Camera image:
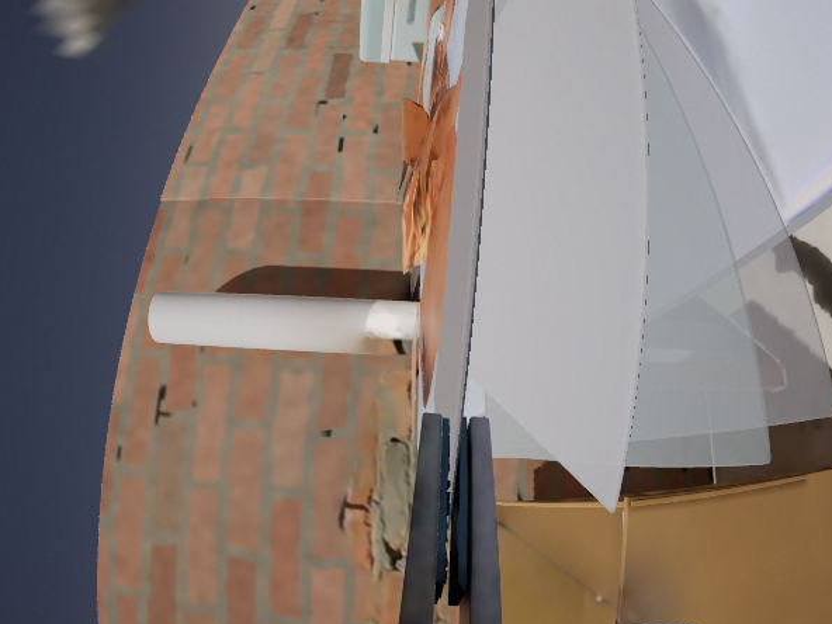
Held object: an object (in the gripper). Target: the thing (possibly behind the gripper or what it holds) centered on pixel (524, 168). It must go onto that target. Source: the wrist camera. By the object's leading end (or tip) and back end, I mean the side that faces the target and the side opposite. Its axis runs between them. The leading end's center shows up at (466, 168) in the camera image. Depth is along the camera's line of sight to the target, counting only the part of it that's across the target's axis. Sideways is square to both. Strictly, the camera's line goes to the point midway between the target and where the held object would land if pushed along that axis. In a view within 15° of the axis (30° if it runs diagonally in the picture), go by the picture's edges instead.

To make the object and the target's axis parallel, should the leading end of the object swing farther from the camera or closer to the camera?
Farther
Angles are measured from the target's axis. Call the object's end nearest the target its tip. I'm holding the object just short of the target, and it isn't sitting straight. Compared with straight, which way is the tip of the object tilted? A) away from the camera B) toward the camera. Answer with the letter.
B
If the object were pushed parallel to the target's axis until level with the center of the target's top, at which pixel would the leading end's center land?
(524, 175)
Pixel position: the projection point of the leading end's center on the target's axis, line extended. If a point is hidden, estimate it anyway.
(467, 161)
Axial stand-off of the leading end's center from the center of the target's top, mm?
26.1 mm
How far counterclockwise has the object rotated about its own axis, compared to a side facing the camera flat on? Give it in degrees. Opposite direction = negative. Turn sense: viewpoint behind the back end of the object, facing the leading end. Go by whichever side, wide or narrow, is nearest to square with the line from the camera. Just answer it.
14.5
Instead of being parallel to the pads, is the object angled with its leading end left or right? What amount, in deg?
Unclear from this view: somewhere between 64.0 deg right and 126.0 deg right. I'd look again from closer, or from another side.
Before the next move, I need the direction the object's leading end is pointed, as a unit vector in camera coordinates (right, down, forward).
[1.00, 0.09, -0.01]
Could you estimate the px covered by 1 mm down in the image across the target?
2.2
